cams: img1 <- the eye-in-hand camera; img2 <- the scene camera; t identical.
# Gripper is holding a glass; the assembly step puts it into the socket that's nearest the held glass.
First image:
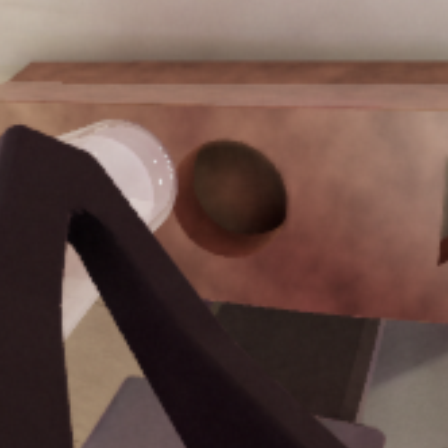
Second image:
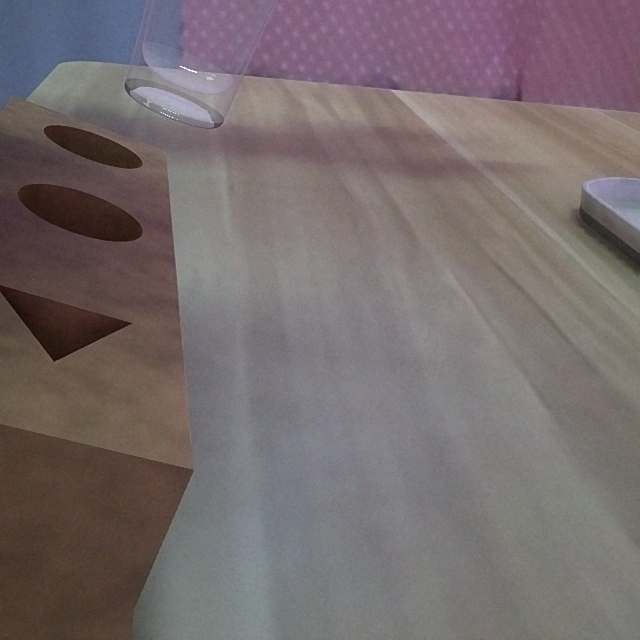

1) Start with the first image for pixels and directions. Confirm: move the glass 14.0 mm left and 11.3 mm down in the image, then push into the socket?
No. That move goes the wrong way. Shift the glass 14.0 mm right and 11.3 mm down in the image. Then push it straight in.
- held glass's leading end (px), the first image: [123, 176]
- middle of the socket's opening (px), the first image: [227, 200]
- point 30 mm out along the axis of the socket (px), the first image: [179, 248]
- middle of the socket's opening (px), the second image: [82, 211]
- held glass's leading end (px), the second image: [172, 108]
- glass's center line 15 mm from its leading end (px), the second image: [194, 47]
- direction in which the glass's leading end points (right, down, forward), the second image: [-0.39, 0.84, 0.37]
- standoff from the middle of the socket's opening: 26.7 mm
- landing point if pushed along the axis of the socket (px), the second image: [136, 211]
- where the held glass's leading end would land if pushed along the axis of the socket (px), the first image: [174, 144]

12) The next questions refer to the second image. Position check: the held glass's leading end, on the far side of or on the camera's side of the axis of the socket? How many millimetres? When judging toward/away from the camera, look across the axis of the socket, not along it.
13.7 mm to the far side

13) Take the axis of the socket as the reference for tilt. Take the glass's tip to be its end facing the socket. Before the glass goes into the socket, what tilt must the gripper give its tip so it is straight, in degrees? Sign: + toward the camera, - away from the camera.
+2°

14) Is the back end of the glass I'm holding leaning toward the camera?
Yes.
